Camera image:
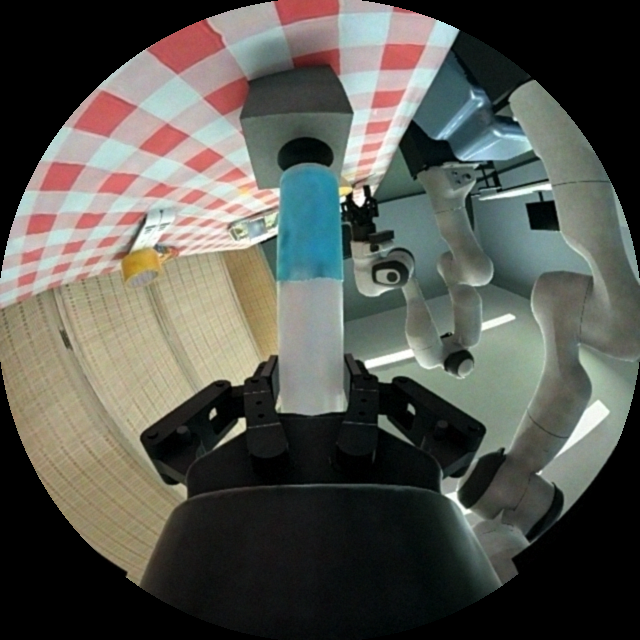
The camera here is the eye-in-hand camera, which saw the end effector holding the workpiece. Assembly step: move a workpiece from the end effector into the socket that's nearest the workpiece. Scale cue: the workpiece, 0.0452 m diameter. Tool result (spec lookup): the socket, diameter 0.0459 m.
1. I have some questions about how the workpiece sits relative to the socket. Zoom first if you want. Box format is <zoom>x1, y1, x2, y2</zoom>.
<zoom>160, 70, 500, 410</zoom>
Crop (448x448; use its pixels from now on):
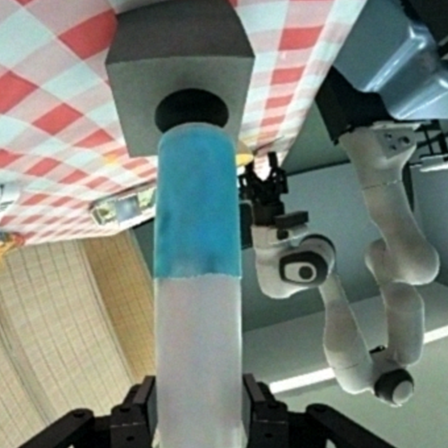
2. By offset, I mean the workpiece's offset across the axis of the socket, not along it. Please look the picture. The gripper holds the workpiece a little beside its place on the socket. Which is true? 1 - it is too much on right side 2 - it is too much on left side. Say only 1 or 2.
1
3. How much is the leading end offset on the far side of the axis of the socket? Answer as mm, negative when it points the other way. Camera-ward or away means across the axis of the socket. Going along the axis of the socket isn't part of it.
5.1
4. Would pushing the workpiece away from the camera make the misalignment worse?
Yes
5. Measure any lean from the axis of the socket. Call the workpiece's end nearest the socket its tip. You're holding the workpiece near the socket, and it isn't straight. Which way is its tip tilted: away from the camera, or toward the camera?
toward
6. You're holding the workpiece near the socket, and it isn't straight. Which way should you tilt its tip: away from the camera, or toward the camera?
away
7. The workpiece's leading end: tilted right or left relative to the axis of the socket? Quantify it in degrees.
3° right
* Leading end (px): (196, 142)
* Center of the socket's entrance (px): (191, 116)
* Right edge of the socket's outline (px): (229, 114)
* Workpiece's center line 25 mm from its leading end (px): (196, 177)
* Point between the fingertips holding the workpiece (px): (199, 394)
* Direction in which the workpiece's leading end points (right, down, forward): [-0.02, -1.00, 0.00]
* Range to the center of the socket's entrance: 19.6 cm
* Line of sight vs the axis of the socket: 41°
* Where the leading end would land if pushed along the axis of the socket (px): (195, 122)
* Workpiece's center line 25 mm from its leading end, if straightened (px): (199, 174)
